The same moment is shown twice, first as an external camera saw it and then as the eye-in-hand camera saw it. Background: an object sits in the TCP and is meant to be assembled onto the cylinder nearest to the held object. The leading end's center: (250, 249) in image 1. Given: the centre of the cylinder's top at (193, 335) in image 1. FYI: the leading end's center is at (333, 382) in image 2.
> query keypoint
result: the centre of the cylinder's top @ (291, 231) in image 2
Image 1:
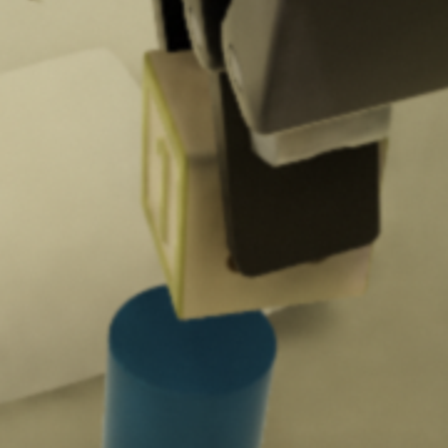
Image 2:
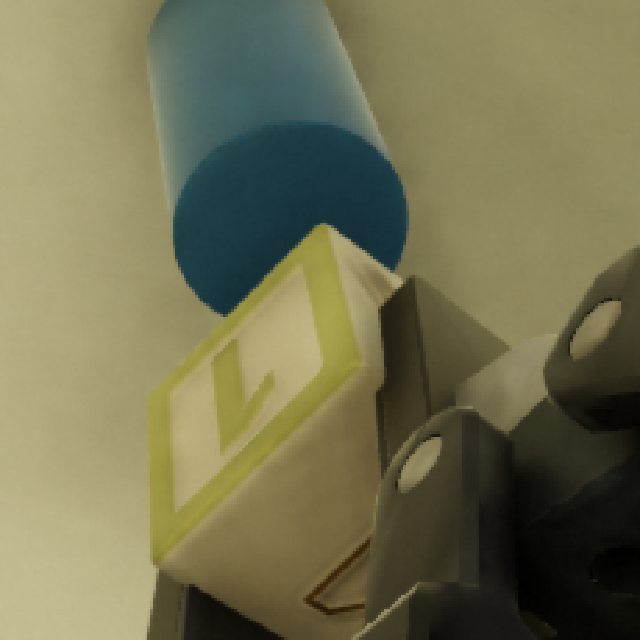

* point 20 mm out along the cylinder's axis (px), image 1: (202, 244)
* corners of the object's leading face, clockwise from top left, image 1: (136, 204), (312, 184), (371, 297), (178, 323)
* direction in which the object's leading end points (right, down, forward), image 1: [-0.08, 0.80, 0.60]
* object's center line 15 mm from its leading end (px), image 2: (351, 460)
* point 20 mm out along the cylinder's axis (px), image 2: (315, 315)
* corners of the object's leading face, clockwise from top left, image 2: (318, 213), (521, 367), (346, 537), (142, 398)
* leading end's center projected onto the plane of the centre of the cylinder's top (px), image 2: (306, 286)
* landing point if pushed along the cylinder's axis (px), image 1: (237, 349)

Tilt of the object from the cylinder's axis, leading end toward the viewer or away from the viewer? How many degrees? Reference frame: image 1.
1° away

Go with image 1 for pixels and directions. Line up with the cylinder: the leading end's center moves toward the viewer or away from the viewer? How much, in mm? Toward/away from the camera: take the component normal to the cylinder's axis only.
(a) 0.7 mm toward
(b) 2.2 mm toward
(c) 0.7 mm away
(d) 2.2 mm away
d

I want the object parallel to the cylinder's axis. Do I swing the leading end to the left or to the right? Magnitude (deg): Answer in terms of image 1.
1° left

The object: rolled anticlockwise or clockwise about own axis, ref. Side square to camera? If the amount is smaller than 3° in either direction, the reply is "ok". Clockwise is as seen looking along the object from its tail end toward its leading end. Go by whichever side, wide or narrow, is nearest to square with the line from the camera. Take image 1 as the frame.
anticlockwise
